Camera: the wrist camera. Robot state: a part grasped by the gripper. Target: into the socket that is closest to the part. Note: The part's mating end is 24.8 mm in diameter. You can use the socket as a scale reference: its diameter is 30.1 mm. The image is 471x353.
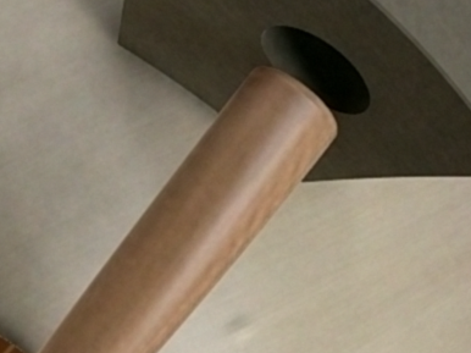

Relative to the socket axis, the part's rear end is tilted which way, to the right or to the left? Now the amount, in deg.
3 degrees left
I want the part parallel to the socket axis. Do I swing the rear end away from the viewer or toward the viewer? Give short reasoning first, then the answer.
If it were straight, the part would be seen about 65° from end-on
It's seen about 73° from end-on
Its rear end leans 73 - 65 = 8° away from the viewer, so its leading end points toward the viewer
=> Toward
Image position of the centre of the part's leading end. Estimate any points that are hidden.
(298, 97)
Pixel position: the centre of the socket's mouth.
(314, 71)
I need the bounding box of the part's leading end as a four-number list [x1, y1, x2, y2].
[257, 62, 340, 130]
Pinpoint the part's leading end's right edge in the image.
(338, 130)
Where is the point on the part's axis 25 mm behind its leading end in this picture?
(239, 173)
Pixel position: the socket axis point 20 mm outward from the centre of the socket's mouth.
(274, 129)
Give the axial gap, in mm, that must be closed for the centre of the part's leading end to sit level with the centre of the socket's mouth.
8.0 mm
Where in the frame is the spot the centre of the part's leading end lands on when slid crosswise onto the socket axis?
(299, 93)
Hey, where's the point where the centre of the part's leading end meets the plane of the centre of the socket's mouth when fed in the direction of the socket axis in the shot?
(314, 74)
